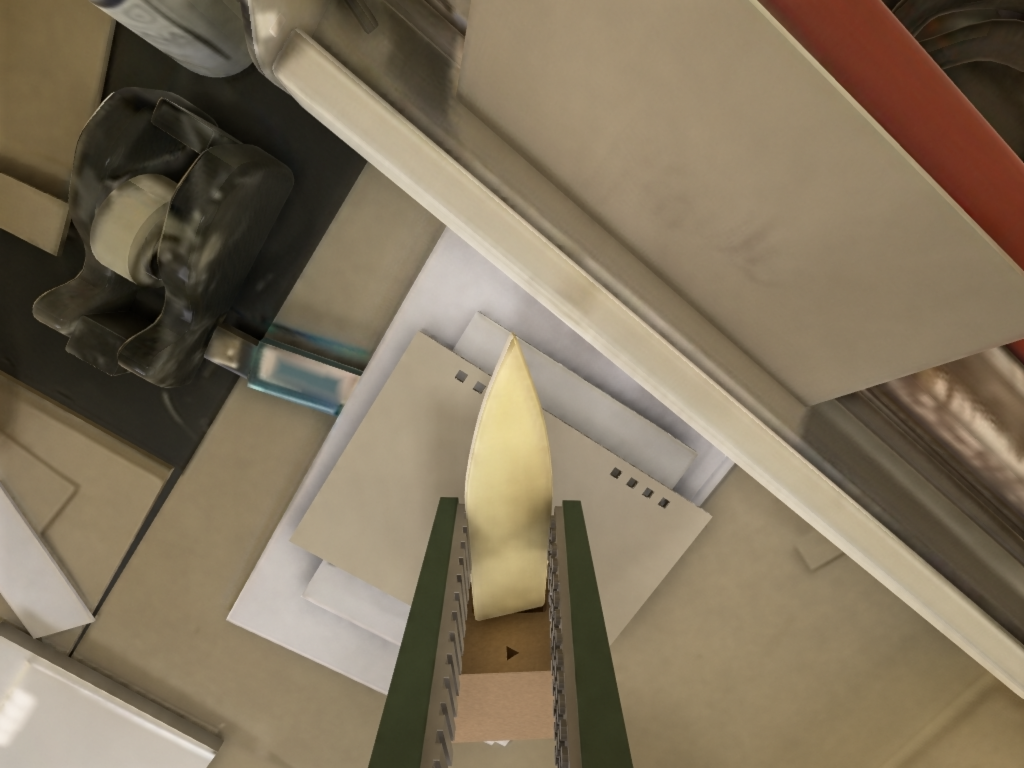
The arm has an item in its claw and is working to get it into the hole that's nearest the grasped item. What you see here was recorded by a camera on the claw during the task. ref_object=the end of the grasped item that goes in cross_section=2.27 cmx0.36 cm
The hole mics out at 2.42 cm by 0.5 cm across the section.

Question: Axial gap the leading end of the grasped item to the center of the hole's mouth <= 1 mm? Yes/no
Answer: Yes
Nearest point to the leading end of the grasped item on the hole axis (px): (509, 605)
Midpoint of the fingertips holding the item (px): (509, 536)
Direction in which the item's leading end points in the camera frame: [0.00, 0.83, 0.56]
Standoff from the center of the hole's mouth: 0.6 mm
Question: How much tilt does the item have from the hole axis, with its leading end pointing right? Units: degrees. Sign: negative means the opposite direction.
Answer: -1
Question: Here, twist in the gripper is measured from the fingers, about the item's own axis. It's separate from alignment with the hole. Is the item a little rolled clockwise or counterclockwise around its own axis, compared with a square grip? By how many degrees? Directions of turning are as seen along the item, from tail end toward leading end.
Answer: 15° counterclockwise
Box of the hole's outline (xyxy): [471, 597, 547, 615]
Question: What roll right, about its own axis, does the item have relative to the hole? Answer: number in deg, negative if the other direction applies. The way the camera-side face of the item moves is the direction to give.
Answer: +12
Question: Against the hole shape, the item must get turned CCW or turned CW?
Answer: CW
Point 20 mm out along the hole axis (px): (508, 565)
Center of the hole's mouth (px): (509, 606)
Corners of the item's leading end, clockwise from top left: (473, 612), (541, 596), (545, 606), (475, 623)
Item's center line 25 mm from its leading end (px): (509, 561)
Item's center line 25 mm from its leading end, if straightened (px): (508, 556)
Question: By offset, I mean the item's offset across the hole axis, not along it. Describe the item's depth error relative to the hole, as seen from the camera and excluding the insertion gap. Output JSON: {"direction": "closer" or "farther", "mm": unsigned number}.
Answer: {"direction": "closer", "mm": 1.6}
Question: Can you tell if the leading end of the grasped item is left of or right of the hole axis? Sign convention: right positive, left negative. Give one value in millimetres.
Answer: 0.0
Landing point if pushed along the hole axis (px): (509, 610)
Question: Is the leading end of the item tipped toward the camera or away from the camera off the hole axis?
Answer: Away
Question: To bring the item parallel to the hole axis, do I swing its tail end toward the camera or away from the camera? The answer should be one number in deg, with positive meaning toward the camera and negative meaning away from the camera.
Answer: -4
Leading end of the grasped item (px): (509, 609)
